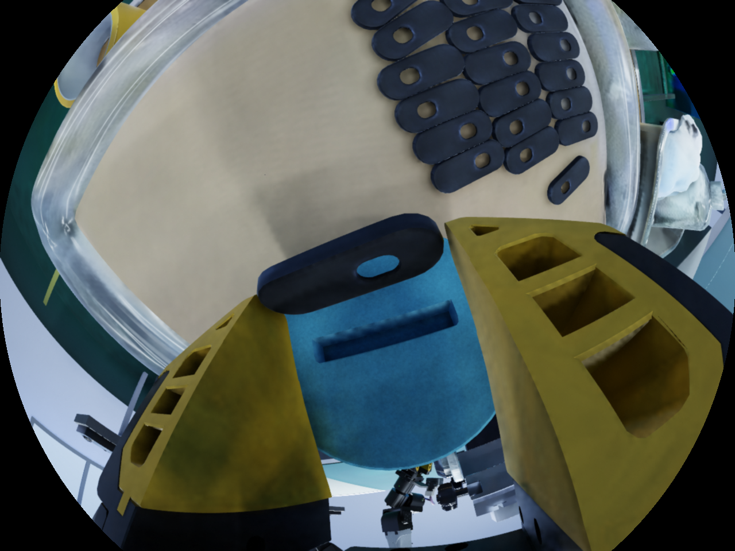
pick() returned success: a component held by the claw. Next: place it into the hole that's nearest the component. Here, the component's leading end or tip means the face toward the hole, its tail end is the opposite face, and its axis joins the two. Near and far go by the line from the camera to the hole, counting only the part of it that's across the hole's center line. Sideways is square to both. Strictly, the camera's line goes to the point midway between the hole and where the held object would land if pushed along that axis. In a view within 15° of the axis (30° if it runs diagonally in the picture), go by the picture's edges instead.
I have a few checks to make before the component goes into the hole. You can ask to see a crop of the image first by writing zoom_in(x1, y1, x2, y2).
zoom_in(250, 190, 500, 440)
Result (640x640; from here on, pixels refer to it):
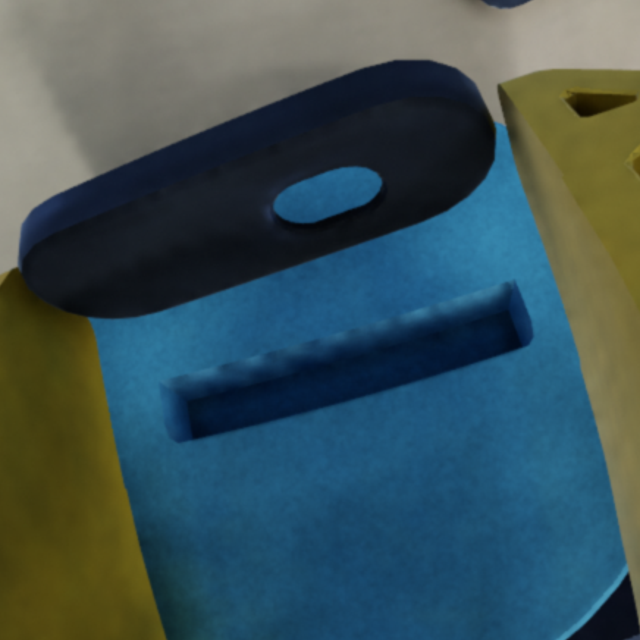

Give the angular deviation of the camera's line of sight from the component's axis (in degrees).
35°

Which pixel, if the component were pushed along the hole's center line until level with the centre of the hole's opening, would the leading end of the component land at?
(326, 342)

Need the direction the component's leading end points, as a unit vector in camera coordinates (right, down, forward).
[0.35, 0.49, 0.80]

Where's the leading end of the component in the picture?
(282, 257)

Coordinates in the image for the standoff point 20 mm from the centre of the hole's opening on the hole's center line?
(317, 315)

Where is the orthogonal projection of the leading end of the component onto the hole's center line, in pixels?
(304, 288)

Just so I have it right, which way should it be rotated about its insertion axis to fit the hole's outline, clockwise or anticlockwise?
Anticlockwise

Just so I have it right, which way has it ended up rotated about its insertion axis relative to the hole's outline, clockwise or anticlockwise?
Clockwise

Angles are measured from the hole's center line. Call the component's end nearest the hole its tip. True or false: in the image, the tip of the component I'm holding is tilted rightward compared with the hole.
True

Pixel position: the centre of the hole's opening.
(342, 366)

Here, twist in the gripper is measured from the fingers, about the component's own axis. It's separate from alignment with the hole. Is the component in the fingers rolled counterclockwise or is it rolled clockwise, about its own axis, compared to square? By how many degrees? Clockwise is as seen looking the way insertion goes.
Counterclockwise, 1°

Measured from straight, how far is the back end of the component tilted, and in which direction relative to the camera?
4°, away from the camera

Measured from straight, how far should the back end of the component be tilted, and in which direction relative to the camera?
4°, toward the camera

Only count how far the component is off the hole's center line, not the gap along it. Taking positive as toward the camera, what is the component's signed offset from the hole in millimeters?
-4 mm

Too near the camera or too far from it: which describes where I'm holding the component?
Too far from it.

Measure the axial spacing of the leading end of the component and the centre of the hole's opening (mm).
28 mm

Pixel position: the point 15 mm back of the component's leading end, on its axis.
(221, 184)

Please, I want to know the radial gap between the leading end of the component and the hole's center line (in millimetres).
5 mm
